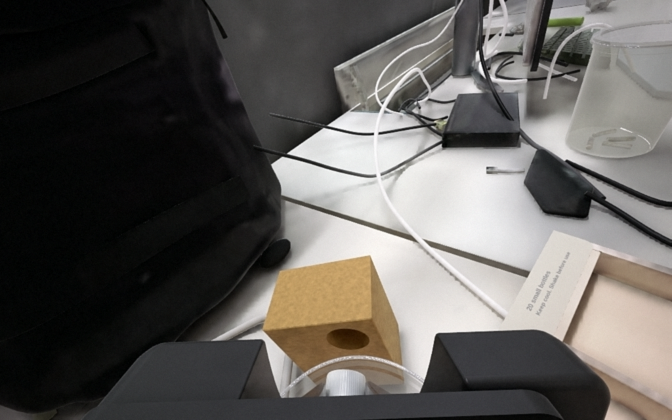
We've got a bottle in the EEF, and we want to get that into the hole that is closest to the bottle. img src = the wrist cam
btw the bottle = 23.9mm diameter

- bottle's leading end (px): x=346, y=376
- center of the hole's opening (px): x=347, y=339
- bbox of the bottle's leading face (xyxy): [326, 368, 365, 383]
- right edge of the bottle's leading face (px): x=365, y=378
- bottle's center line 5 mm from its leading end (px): x=345, y=387
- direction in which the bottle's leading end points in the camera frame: [0.07, -0.63, 0.77]
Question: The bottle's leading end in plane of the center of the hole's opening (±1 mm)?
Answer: no
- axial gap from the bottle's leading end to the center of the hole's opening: 20.9 mm
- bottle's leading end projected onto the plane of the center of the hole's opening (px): x=347, y=338
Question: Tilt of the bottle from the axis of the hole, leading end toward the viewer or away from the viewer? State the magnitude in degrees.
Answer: 0 degrees
